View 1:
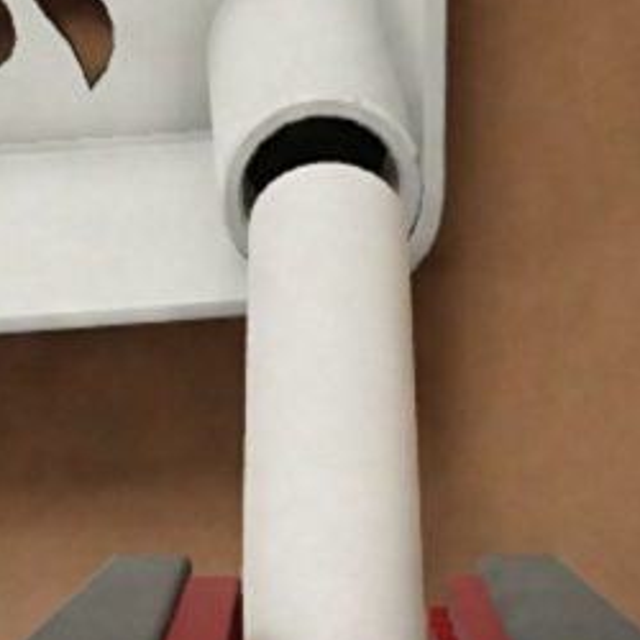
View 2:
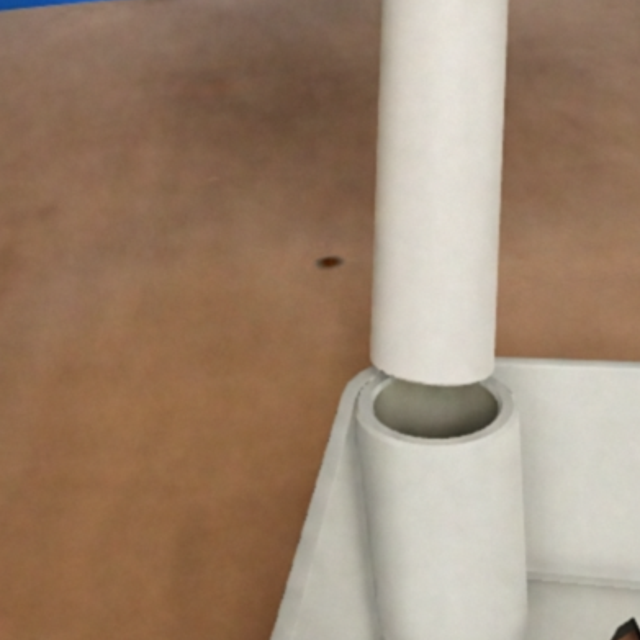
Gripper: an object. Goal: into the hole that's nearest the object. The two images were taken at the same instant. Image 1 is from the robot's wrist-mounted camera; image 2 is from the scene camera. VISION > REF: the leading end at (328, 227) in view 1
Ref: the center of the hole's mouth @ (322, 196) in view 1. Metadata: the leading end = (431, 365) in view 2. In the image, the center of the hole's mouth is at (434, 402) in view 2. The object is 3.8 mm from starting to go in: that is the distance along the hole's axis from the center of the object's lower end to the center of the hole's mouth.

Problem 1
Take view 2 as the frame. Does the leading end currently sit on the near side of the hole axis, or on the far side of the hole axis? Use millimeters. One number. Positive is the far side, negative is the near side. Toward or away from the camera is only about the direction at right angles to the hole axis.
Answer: +0.5

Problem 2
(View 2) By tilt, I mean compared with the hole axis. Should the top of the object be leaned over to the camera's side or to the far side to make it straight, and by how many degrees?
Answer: To the camera's side, 10.6 degrees.

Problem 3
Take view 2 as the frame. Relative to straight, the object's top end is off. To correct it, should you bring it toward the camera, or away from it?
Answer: toward

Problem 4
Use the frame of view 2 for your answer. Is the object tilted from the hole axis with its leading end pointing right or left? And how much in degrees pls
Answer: 5.9° left

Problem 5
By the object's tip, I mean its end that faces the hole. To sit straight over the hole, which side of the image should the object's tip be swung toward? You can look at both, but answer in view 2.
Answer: Right
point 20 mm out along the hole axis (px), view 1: (345, 337)
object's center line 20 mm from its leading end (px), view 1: (330, 418)
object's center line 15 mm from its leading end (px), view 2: (436, 217)
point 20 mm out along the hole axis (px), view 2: (422, 215)
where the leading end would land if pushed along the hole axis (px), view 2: (433, 399)
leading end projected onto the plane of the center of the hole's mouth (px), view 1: (324, 202)

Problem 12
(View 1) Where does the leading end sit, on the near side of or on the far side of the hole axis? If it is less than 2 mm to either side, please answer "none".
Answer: none

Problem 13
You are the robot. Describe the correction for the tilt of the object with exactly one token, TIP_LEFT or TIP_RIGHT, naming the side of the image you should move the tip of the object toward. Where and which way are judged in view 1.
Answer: TIP_LEFT

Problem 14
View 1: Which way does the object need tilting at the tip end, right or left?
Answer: Left
